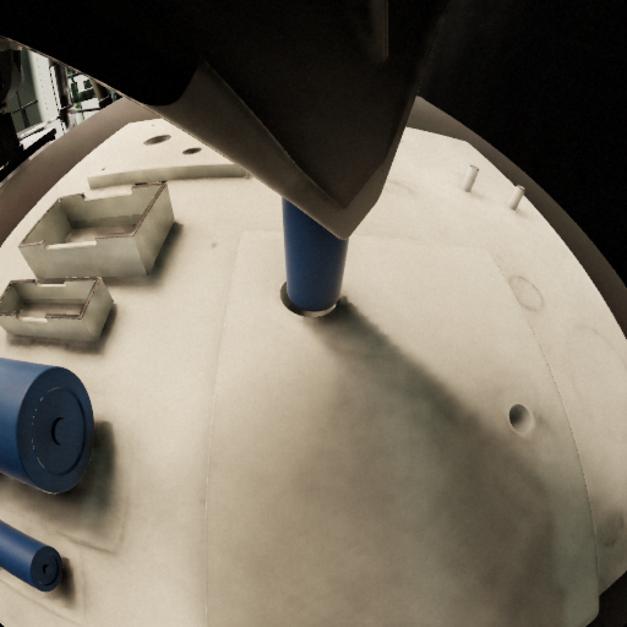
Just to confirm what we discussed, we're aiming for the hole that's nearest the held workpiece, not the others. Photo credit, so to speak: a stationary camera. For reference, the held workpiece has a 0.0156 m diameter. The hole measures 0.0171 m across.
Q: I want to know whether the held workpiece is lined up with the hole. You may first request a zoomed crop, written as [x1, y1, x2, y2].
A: [210, 210, 370, 370]
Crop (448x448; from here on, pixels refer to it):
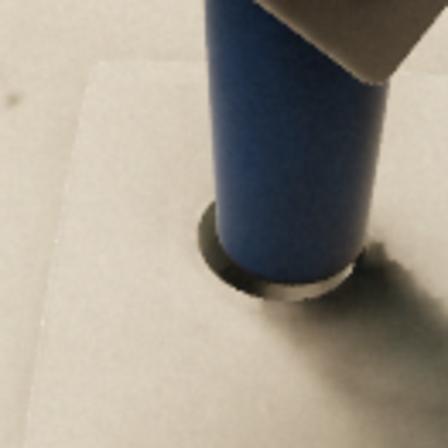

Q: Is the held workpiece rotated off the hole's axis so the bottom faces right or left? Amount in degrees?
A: Right, 3.4°

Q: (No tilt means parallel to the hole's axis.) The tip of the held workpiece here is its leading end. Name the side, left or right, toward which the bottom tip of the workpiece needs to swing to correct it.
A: left

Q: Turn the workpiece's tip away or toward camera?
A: toward

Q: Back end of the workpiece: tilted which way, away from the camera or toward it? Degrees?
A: Toward the camera, 4.8°

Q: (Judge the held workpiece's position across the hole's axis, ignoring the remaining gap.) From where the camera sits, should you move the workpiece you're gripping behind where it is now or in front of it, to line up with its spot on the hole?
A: Behind
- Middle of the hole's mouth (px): (278, 236)
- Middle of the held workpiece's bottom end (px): (292, 226)
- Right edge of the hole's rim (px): (358, 246)
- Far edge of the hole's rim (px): (286, 180)
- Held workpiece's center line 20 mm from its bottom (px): (298, 83)
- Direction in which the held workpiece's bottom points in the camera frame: [-0.03, 0.56, 0.83]
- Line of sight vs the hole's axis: 42.2°
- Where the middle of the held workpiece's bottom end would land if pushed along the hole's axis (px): (289, 243)
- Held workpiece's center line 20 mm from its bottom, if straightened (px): (313, 72)
